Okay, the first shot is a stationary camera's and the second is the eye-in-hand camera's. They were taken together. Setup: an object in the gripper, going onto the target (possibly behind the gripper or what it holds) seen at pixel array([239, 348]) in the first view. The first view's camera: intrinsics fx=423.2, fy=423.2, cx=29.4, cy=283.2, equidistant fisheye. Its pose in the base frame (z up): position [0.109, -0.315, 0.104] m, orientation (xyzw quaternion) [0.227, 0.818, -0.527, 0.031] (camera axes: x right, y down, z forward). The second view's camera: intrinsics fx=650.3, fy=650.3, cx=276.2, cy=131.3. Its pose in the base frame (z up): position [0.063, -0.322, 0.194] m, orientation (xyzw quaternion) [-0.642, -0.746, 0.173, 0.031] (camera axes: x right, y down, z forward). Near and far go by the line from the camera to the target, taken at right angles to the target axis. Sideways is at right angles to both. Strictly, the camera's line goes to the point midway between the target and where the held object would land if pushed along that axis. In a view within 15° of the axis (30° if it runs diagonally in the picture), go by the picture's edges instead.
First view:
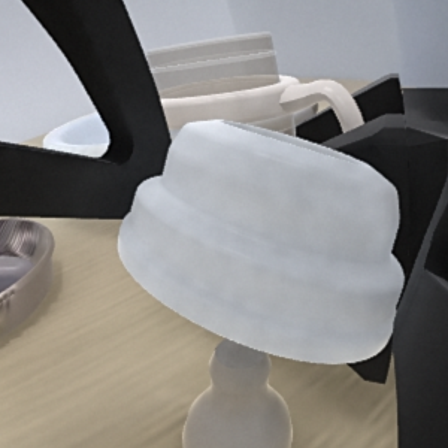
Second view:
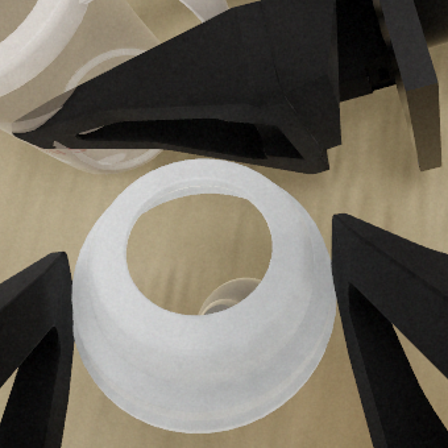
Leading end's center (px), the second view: (206, 294)
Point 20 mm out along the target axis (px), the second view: (192, 325)
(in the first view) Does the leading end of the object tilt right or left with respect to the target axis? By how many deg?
Left, 20°
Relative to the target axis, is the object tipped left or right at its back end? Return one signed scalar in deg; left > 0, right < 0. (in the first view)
-20
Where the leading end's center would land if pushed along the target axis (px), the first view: (259, 332)
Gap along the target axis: 12.8 mm
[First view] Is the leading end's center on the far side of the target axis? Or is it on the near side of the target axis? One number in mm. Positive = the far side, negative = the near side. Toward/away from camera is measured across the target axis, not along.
4.8
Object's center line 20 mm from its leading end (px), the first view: (290, 162)
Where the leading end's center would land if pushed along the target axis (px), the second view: (222, 298)
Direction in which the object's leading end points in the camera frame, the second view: [-0.04, 0.57, 0.82]
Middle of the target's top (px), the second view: (220, 327)
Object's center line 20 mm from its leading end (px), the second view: (201, 252)
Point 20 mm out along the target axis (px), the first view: (235, 251)
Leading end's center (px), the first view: (258, 273)
